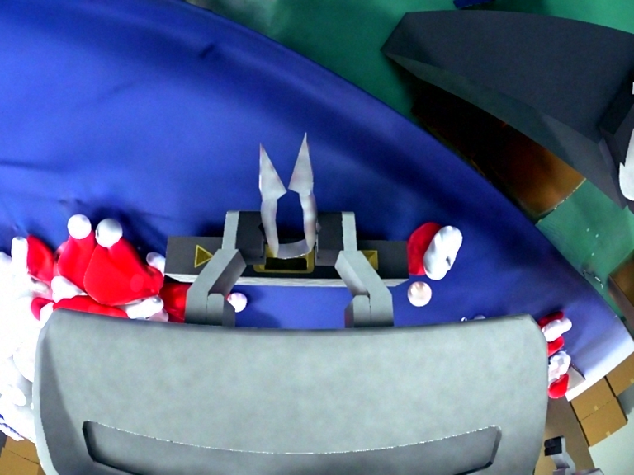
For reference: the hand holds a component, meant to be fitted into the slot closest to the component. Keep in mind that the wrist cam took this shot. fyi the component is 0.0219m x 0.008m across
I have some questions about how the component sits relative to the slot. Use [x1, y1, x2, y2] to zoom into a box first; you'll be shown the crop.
[240, 160, 350, 270]
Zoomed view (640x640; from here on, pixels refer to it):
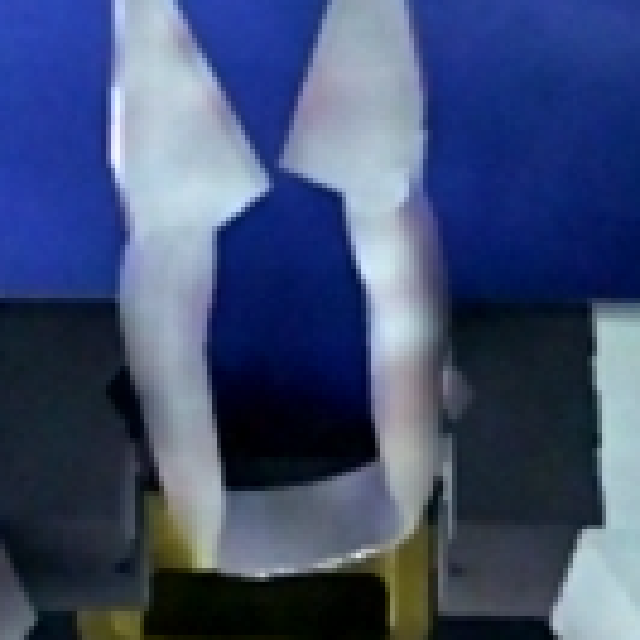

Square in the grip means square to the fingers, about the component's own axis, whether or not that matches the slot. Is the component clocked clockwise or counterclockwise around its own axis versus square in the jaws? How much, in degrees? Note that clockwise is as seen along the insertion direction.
Counterclockwise, 11°

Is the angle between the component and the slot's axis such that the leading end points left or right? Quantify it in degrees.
0°

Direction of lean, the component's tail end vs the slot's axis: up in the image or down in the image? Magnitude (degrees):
Up, 1°

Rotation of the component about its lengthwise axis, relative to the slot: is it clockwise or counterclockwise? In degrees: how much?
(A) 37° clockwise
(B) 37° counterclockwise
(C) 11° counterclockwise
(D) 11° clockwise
C

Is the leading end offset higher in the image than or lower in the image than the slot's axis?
Higher

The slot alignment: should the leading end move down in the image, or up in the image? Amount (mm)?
Down, 4.0 mm
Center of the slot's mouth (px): (253, 575)
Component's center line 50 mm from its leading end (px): (287, 323)
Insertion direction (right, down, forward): [-0.06, 0.30, 0.95]
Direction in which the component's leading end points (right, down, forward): [-0.05, 0.31, 0.95]

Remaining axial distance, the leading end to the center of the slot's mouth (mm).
Unclear from nearly end-on: about 0 to 13 mm. A look from the side would settle it.
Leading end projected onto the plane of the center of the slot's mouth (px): (305, 535)
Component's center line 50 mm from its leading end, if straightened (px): (288, 331)
